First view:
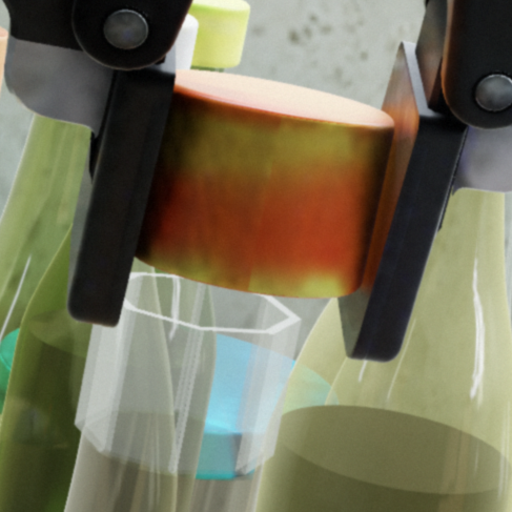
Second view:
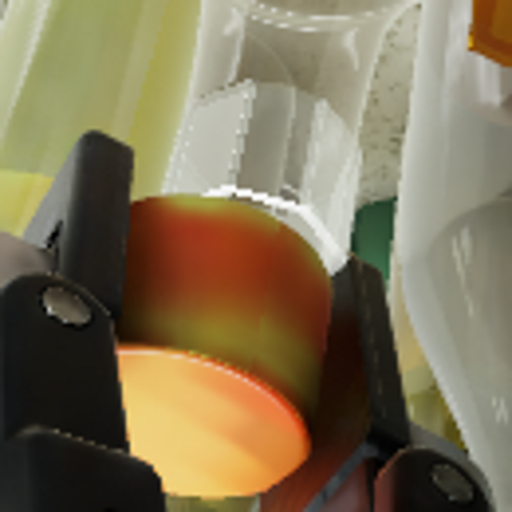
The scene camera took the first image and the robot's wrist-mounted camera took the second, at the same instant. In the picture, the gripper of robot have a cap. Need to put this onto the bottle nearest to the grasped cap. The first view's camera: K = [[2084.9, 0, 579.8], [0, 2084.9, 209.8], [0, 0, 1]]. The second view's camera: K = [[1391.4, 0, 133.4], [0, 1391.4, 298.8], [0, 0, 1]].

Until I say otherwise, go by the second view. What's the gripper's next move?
Swing the cap's back end 2 deg nearer to the camera, pivoting on its leading end. Shift the cap 3.9 mm to the right and 1.7 mm further from the camera. Then push it straight on.
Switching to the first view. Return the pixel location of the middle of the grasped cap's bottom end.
x=242, y=267
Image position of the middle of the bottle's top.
x=202, y=302
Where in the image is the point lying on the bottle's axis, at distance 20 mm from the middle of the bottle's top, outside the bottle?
x=231, y=151
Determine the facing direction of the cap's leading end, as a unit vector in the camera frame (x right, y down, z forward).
[-0.21, 0.97, 0.15]
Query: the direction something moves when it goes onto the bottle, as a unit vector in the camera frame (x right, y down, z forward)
[-0.22, 0.96, 0.18]
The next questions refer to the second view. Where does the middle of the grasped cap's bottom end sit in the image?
x=208, y=273
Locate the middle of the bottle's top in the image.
x=244, y=256
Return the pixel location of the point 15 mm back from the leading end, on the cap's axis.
x=184, y=373
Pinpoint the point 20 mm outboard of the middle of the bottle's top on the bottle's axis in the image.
x=218, y=384
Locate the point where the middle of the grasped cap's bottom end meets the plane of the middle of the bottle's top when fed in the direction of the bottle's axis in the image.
x=216, y=241
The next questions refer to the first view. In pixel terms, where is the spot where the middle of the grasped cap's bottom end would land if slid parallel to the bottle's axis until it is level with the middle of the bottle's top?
x=234, y=307
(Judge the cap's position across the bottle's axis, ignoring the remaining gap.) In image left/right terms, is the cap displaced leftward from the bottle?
No
